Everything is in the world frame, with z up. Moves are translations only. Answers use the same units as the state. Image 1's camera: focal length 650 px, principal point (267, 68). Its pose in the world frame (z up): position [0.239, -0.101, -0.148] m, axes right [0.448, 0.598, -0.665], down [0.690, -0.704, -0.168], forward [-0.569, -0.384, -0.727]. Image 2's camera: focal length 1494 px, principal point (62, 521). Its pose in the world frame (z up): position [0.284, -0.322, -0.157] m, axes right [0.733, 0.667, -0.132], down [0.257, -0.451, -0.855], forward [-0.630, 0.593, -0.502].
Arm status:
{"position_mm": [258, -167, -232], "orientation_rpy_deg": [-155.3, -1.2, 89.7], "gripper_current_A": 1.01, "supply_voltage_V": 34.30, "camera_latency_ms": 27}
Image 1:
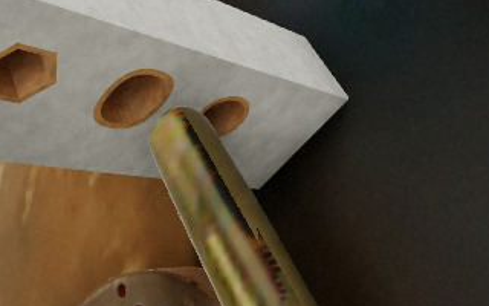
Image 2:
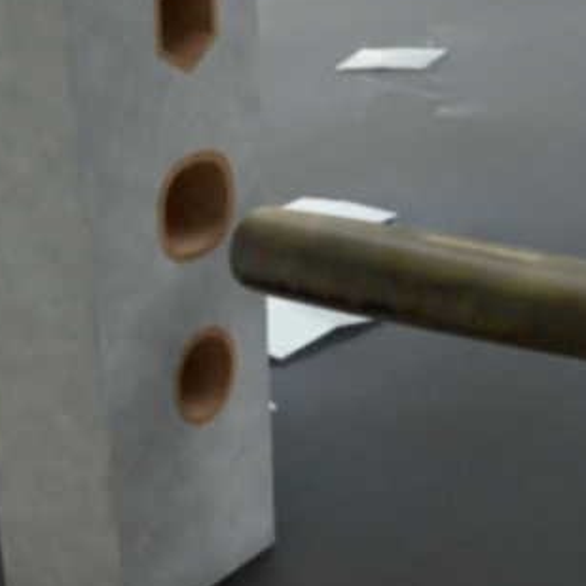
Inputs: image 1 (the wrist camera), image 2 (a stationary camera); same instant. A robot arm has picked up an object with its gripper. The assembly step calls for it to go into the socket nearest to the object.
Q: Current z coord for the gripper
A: -232 mm
